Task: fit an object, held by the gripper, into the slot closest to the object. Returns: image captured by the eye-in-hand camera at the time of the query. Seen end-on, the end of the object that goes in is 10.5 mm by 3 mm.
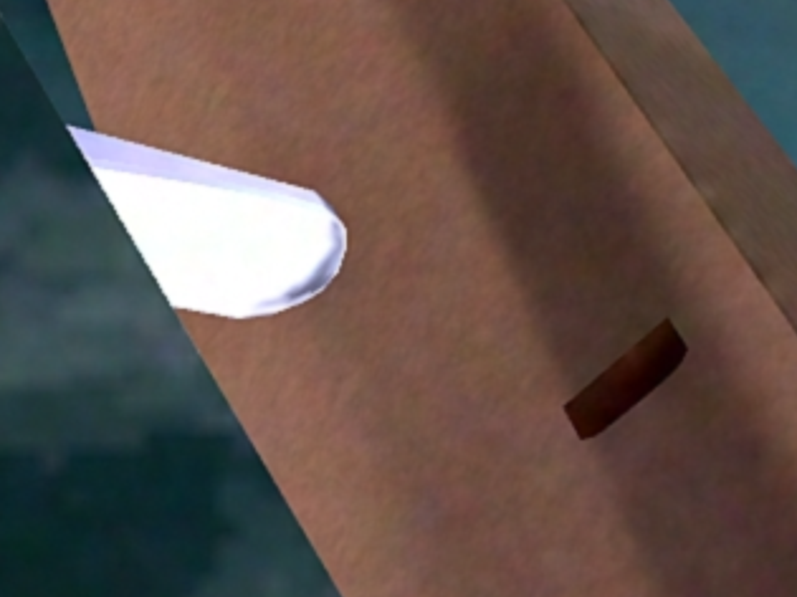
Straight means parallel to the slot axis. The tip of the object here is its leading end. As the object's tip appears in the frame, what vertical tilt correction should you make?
Tip tilted down

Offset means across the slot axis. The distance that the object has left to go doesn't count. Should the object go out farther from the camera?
No

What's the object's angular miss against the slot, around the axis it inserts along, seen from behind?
2 degrees counterclockwise

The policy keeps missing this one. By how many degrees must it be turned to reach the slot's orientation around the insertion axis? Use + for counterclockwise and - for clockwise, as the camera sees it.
-2°

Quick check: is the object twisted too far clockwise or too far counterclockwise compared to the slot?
counterclockwise
